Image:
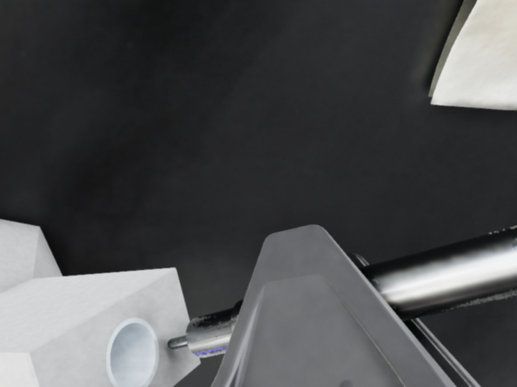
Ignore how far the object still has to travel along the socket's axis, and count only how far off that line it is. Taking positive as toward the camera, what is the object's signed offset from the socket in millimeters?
-9 mm
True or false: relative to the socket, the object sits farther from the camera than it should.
True
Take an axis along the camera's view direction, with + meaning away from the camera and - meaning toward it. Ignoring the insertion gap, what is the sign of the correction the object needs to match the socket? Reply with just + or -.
-
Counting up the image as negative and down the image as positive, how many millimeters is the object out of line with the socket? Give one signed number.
-2 mm
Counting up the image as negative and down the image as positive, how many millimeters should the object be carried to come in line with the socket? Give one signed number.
+2 mm
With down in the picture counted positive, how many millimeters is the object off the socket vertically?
-2 mm
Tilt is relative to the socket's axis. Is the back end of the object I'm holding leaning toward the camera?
Yes.
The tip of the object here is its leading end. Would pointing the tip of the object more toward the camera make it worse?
No
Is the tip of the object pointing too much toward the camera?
No
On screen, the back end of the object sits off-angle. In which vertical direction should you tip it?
Down
